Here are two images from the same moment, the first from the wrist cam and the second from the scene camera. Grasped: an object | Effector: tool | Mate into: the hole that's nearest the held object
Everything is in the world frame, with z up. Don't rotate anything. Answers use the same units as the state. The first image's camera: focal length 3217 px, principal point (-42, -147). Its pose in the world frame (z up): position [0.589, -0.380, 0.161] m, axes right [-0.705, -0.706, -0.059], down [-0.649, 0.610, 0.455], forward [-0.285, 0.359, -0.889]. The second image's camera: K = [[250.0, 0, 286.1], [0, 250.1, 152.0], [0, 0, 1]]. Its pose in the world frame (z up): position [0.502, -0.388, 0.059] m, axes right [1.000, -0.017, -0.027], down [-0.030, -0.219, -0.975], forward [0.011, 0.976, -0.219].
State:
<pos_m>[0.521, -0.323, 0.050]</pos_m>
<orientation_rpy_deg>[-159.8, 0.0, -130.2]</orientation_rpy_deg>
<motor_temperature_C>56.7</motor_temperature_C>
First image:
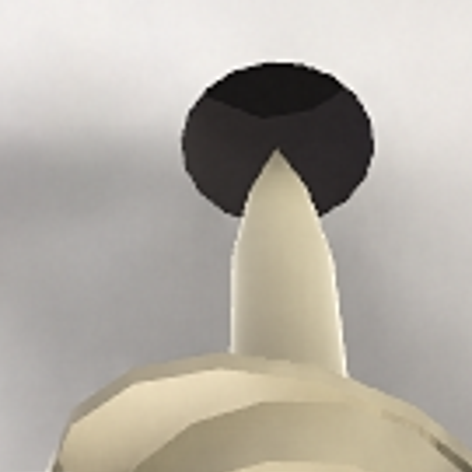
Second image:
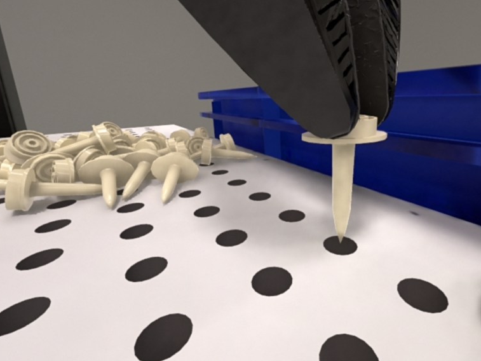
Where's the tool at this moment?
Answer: [0.521, -0.323, 0.050]
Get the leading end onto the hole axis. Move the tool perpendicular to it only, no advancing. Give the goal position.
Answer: [0.521, -0.323, 0.050]
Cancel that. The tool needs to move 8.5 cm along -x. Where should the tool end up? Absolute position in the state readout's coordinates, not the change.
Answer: [0.436, -0.323, 0.050]
